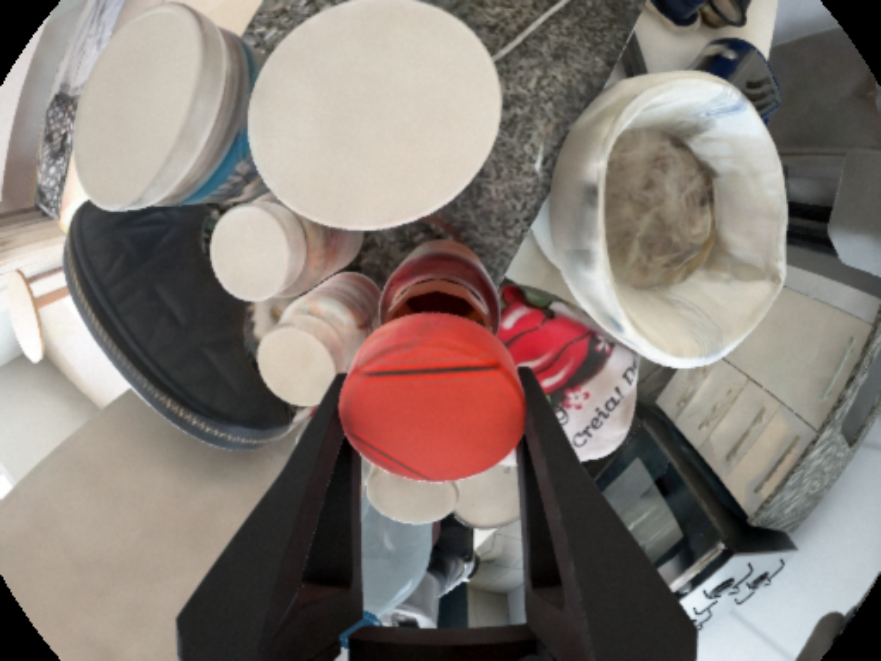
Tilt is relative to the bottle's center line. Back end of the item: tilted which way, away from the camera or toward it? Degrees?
Away from the camera, 8°

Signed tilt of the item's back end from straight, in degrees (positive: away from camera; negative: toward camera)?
+8°

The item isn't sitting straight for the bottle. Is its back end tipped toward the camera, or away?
Away
